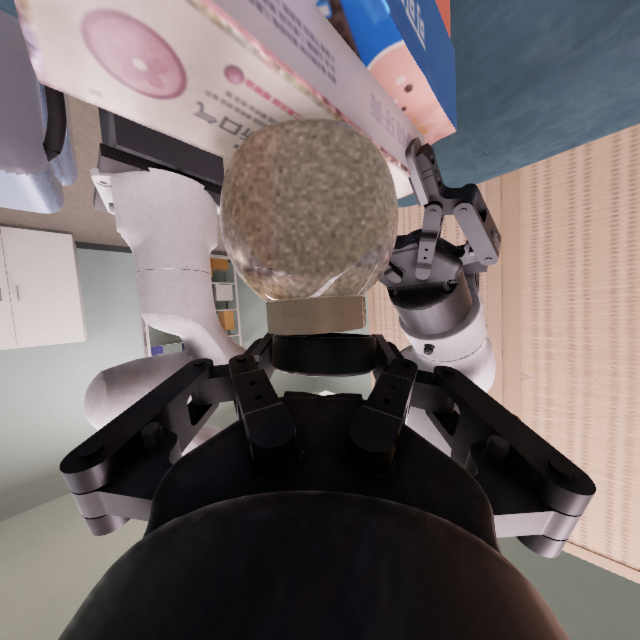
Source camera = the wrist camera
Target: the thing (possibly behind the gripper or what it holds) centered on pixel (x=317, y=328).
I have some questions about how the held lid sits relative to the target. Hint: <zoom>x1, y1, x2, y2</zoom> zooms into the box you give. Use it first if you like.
<zoom>230, 250, 430, 450</zoom>
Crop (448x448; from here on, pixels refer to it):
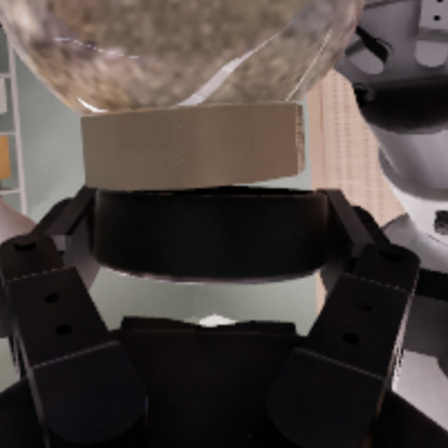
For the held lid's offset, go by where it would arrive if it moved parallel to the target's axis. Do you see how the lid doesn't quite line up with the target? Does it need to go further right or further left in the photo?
It needs to go further left.
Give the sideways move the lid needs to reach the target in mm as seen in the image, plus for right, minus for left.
-4.2 mm
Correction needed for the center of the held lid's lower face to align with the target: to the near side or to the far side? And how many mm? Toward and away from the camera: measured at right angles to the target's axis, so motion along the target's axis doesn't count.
Can't tell exactly from this view: probably between 30.0 mm to the near side and 4.0 mm to the near side. I'd look again from closer, or from another side.
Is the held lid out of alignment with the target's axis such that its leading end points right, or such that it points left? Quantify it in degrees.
right, 5°
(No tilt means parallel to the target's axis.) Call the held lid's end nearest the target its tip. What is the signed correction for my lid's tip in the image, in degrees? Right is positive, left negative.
-5°
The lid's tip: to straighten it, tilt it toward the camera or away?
Toward, by 5°.
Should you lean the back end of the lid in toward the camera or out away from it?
away
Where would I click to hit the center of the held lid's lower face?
[211, 189]
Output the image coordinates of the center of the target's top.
[195, 175]
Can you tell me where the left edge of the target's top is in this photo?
[86, 181]
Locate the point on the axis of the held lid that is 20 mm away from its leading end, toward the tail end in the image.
[209, 258]
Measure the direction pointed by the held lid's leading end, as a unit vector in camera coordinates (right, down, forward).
[0.02, -1.00, 0.02]
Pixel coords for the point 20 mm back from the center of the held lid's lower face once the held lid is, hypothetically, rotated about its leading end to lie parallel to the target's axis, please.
[215, 256]
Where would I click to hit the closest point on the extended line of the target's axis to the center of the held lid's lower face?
[196, 194]
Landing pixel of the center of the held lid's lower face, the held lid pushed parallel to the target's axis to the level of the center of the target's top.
[210, 170]
